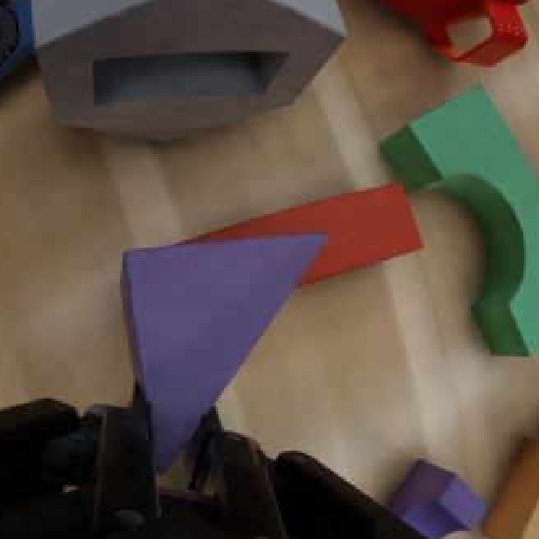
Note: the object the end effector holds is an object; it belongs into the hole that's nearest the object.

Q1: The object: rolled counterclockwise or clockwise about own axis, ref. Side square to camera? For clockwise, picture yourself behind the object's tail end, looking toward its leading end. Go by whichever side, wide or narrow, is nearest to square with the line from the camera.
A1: clockwise

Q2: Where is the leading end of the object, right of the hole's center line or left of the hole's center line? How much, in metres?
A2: 0.000 m

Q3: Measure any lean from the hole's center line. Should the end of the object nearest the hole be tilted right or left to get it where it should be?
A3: right

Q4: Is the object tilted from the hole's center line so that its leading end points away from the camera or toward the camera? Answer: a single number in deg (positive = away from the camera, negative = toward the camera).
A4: 9

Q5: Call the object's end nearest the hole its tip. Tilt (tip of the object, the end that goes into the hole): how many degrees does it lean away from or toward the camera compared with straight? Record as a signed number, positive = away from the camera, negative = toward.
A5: 9°

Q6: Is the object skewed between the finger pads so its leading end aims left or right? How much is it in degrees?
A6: left, 22 deg

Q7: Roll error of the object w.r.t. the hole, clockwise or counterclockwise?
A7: clockwise
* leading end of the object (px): [219, 255]
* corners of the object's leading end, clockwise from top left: [122, 250], [328, 230], [292, 261], [118, 282]
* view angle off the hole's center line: 62 deg

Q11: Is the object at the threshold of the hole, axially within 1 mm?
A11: no
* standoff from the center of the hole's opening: 0.076 m
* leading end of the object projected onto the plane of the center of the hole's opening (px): [187, 76]
